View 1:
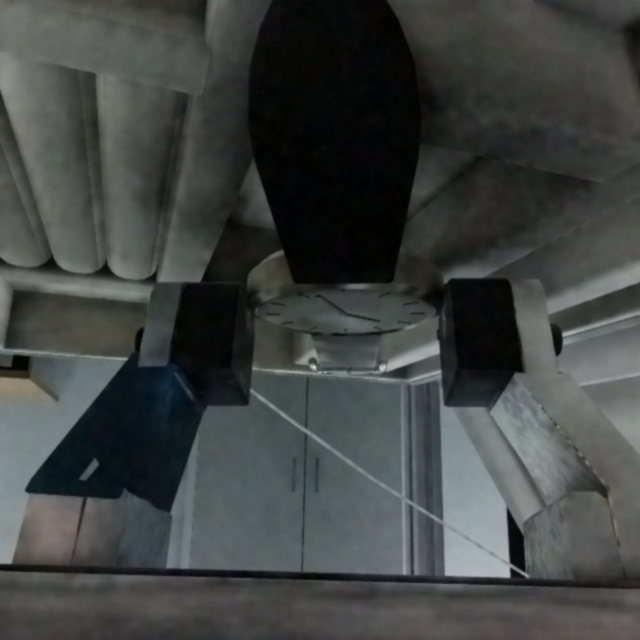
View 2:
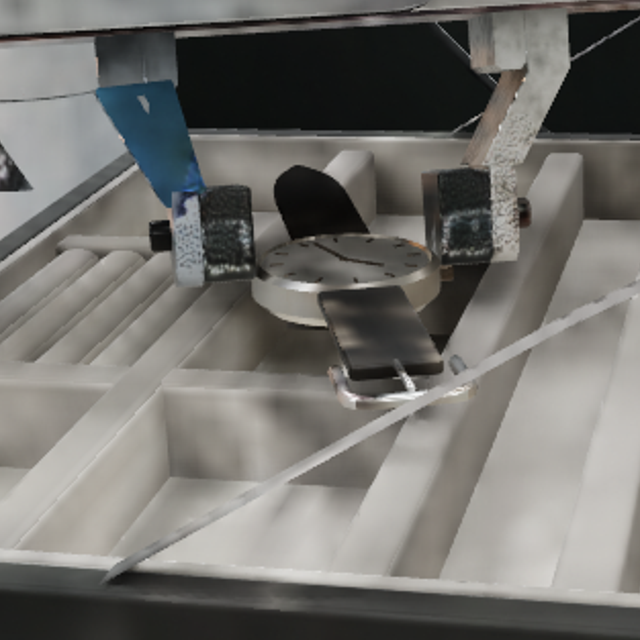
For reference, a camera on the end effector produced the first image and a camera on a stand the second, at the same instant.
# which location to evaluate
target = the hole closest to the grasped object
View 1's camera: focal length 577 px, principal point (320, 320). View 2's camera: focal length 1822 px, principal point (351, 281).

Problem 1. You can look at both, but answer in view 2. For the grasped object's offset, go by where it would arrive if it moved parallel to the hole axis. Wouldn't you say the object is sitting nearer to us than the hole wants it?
Yes
